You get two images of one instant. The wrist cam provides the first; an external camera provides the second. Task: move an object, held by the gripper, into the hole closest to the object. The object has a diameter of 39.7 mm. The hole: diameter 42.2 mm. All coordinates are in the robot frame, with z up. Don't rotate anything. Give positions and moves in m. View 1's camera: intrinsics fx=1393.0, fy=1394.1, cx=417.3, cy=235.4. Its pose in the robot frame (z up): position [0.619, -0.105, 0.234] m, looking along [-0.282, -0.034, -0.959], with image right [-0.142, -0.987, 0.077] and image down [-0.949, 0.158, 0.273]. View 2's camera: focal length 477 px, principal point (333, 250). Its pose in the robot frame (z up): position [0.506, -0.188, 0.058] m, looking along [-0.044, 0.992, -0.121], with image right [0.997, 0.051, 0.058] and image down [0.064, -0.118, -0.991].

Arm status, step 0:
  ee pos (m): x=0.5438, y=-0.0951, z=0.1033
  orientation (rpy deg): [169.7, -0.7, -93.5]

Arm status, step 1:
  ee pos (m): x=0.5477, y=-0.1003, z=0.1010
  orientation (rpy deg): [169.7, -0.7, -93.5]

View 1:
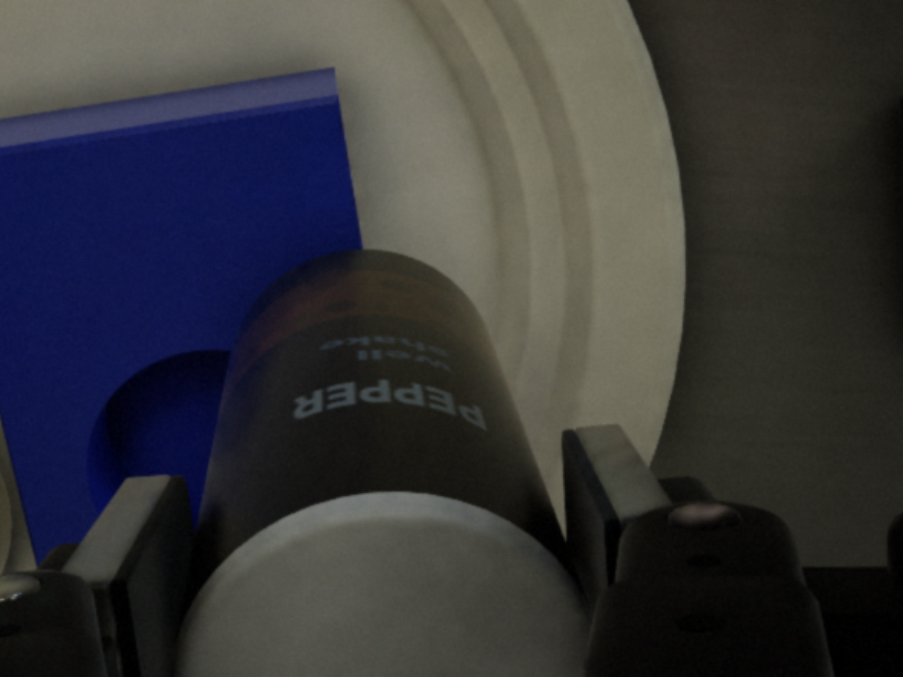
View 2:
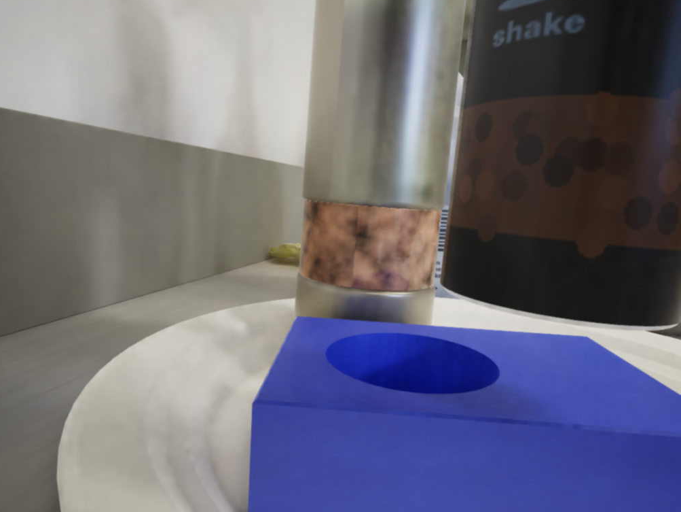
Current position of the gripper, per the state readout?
x=0.5477, y=-0.1003, z=0.1010

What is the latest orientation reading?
[169.7, -0.7, -93.5]
